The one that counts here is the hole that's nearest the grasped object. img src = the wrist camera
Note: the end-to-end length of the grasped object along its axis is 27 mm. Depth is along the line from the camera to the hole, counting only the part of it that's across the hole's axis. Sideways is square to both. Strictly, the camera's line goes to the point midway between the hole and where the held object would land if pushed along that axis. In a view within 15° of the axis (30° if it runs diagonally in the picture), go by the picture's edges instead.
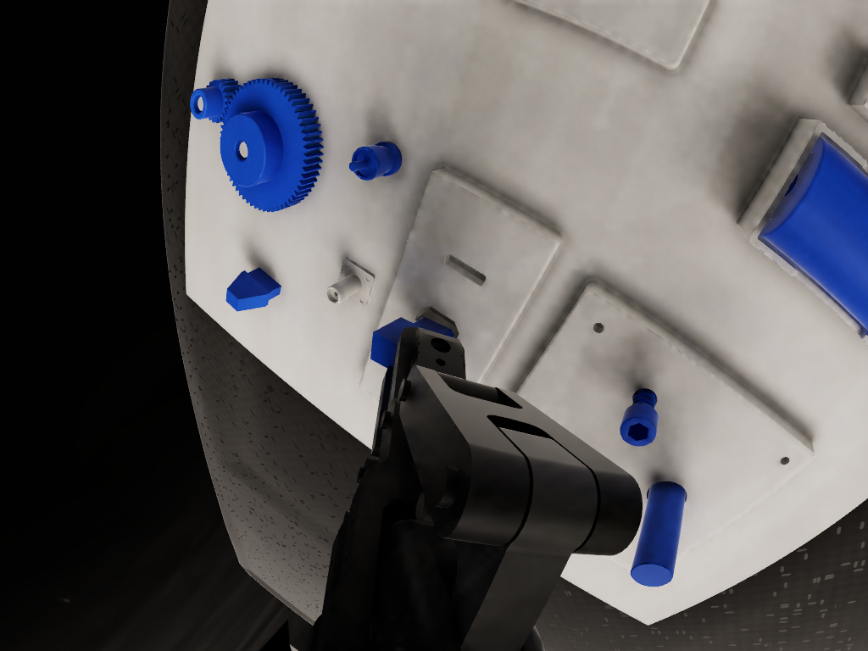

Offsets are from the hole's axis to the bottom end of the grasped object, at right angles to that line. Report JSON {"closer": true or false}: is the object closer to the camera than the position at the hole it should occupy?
{"closer": false}

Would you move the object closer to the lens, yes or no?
Yes

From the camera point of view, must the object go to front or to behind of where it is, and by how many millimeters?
To front, 2 mm

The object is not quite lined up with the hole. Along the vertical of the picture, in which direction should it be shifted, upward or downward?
Upward

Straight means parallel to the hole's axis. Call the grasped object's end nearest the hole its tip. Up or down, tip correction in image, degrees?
Up 6.5°
